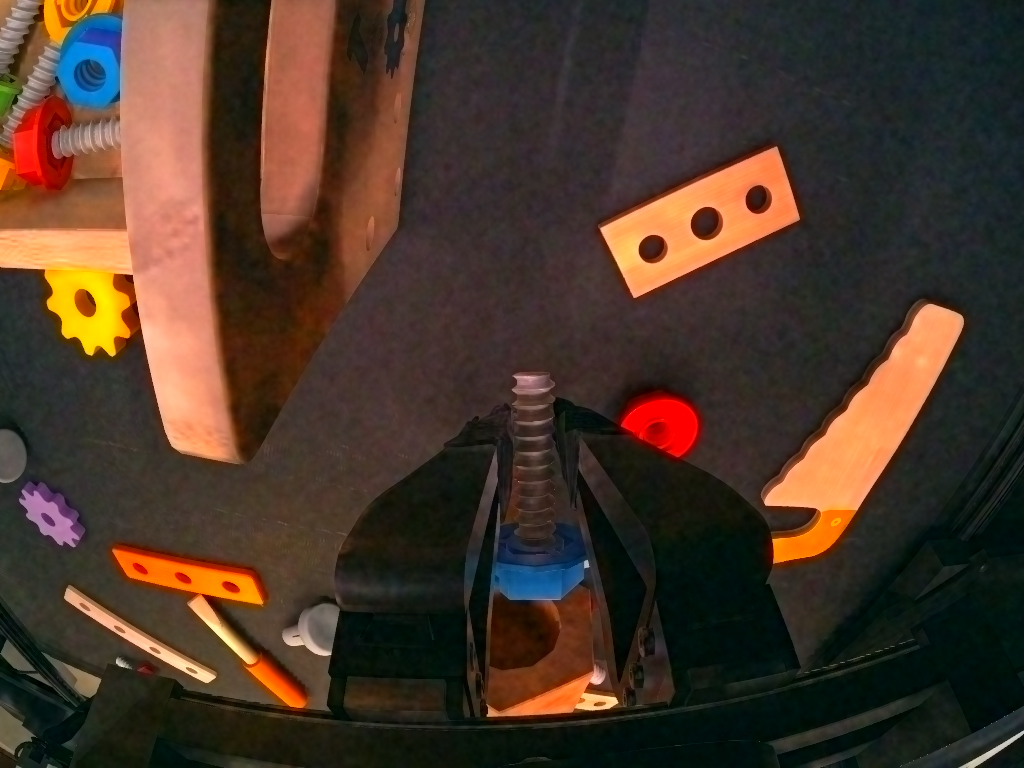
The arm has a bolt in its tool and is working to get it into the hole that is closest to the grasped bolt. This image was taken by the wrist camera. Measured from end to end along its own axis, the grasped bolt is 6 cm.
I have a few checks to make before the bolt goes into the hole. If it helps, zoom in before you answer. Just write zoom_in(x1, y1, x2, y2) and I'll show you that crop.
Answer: zoom_in(270, 230, 740, 700)
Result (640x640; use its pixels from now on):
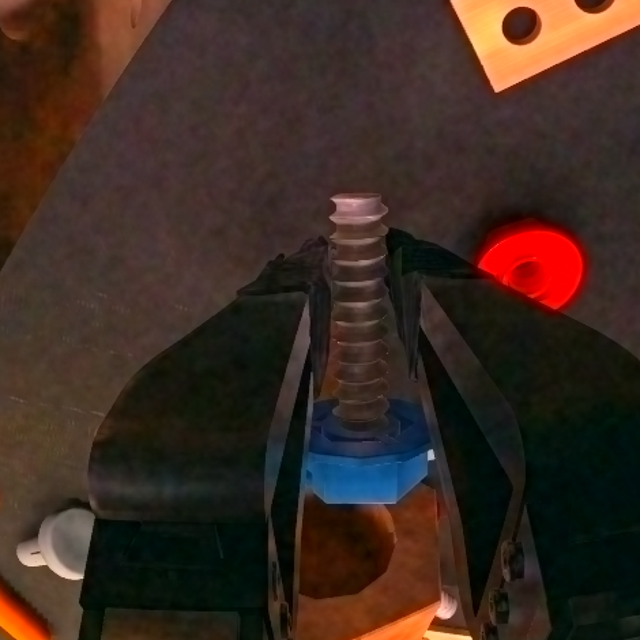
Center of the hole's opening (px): x=320, y=532
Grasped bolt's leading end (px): x=361, y=478
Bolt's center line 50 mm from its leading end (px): x=359, y=246
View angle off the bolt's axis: 64°
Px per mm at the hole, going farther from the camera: 3.5
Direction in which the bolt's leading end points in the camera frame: [0.02, 1.00, 0.09]
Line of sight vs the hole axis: 32°
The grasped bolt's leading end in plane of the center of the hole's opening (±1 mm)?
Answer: No
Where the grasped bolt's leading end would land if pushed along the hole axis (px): x=347, y=530
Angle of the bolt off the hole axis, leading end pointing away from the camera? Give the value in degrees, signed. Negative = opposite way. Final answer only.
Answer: -26
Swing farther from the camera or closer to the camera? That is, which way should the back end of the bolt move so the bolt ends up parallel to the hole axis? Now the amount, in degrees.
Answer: Closer, 26°
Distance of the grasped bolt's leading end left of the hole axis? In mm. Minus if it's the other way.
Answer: -6.0
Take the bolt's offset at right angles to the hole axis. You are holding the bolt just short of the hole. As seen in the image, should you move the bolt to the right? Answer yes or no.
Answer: No
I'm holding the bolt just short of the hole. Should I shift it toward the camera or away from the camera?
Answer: I should shift it toward the camera.
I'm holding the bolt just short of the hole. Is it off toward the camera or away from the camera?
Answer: It's off away from the camera.
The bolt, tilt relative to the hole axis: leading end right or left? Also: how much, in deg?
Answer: Right, 12°
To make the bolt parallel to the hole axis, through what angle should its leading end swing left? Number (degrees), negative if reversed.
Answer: 12
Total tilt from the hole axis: 29°
